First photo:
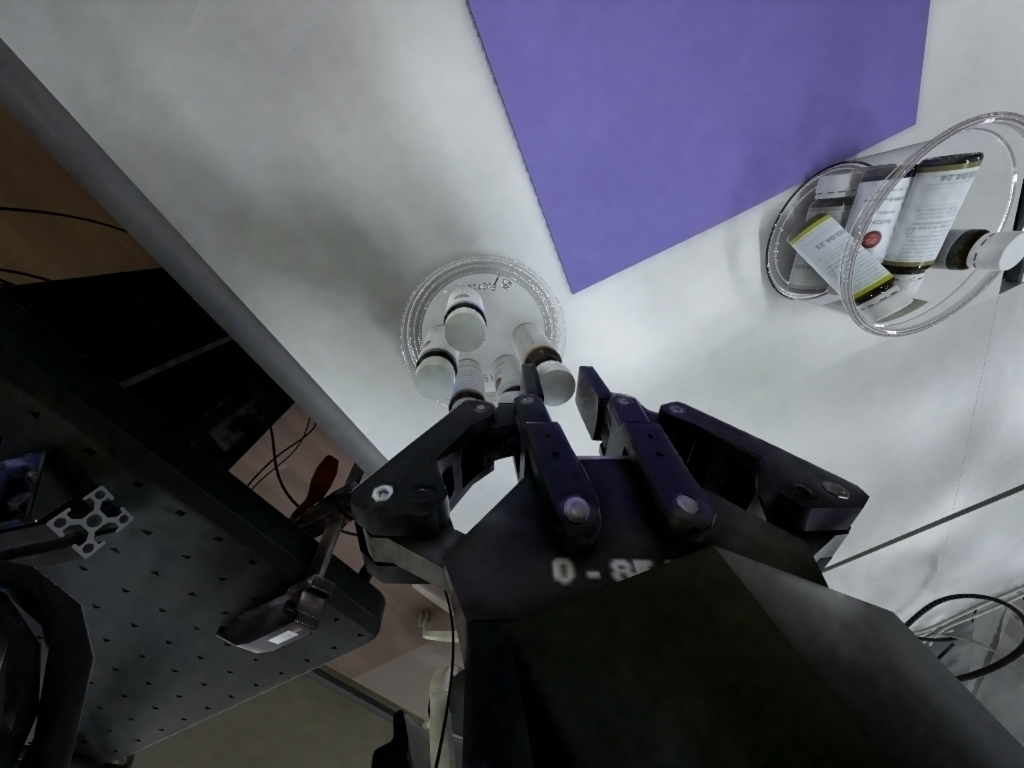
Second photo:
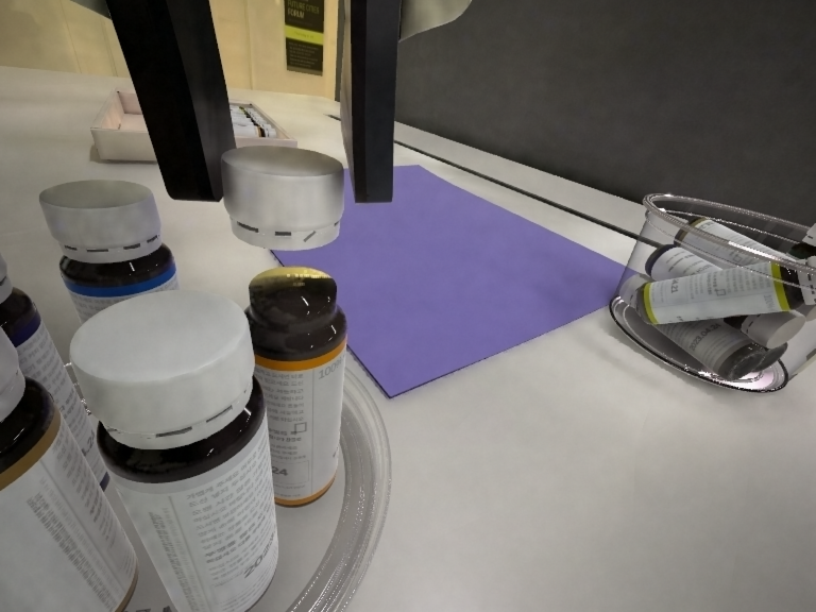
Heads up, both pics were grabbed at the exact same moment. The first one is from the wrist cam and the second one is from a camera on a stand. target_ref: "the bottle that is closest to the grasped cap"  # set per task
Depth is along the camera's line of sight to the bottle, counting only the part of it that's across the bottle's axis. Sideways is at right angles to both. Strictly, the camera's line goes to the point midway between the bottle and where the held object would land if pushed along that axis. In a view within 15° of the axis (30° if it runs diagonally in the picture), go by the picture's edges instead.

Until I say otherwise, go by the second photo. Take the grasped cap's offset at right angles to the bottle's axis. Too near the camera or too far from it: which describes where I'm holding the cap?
Too far from it.
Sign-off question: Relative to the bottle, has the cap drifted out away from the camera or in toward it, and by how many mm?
Out away from the camera, 2.0 mm
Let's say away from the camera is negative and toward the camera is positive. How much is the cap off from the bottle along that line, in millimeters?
-2.0 mm
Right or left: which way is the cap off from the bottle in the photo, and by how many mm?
Left, 1.0 mm
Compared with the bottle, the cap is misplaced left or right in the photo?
Left
